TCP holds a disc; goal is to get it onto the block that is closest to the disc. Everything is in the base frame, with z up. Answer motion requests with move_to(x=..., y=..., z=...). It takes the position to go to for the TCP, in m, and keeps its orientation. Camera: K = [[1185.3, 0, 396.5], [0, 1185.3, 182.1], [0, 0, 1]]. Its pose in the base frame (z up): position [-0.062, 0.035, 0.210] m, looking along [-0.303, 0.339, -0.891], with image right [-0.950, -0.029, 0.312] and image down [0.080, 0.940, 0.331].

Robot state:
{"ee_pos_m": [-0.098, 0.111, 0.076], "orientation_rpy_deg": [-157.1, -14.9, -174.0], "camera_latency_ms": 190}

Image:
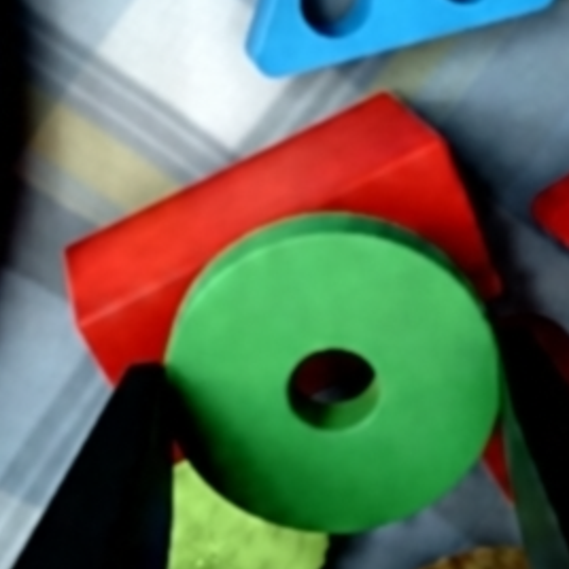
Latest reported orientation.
[-157.1, -14.9, -174.0]
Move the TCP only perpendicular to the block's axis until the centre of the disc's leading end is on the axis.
move_to(x=-0.098, y=0.111, z=0.076)
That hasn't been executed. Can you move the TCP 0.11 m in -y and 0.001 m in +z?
move_to(x=-0.098, y=0.001, z=0.077)
